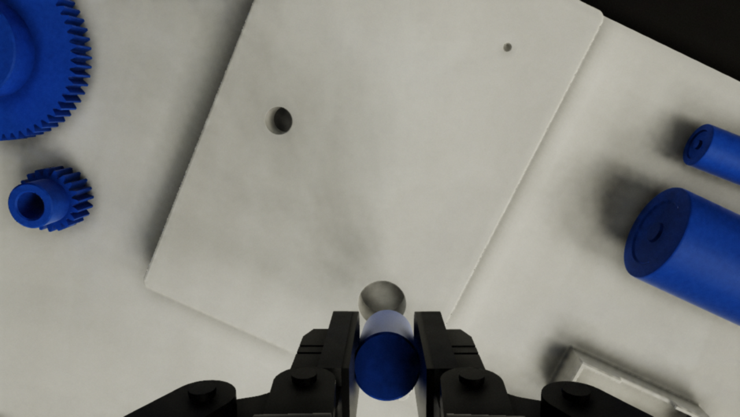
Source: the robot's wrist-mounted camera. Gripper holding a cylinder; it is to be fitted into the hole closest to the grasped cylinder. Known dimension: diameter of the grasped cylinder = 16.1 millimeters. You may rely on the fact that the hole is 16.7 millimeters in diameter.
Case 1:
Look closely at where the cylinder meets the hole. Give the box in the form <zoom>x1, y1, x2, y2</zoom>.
<zoom>270, 207, 480, 417</zoom>
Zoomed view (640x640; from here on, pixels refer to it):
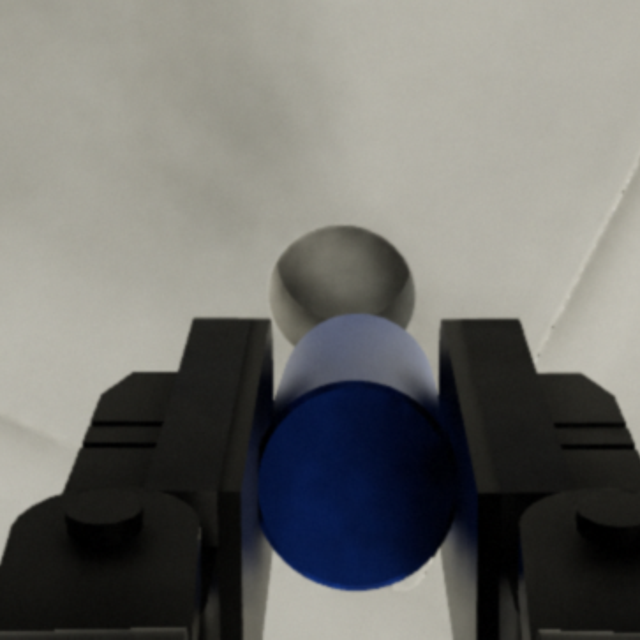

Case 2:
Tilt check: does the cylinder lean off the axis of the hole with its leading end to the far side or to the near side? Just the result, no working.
Far side

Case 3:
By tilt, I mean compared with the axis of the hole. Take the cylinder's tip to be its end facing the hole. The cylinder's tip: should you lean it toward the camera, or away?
toward

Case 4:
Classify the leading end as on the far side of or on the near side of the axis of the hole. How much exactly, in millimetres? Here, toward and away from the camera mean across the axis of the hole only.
3 mm to the far side

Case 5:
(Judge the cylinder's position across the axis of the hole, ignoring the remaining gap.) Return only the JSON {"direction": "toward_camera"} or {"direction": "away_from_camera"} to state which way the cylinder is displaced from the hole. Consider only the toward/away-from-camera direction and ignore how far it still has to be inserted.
{"direction": "away_from_camera"}

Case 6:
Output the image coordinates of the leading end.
(358, 390)

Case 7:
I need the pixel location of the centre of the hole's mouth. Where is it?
(341, 295)

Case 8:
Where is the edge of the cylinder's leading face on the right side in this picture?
(434, 394)

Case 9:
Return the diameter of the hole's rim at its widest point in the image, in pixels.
145

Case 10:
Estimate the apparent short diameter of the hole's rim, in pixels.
135

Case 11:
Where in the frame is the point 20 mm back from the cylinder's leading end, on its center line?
(357, 422)

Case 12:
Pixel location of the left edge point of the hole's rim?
(268, 291)

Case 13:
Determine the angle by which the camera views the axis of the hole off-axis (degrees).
20

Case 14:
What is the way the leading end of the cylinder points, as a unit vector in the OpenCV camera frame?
[0.03, 0.07, 1.00]

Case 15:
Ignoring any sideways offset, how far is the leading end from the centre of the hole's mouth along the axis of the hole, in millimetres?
19 mm

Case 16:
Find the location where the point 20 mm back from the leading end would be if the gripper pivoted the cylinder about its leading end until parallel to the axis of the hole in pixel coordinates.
(355, 475)

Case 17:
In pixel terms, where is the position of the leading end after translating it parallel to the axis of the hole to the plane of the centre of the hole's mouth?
(360, 323)
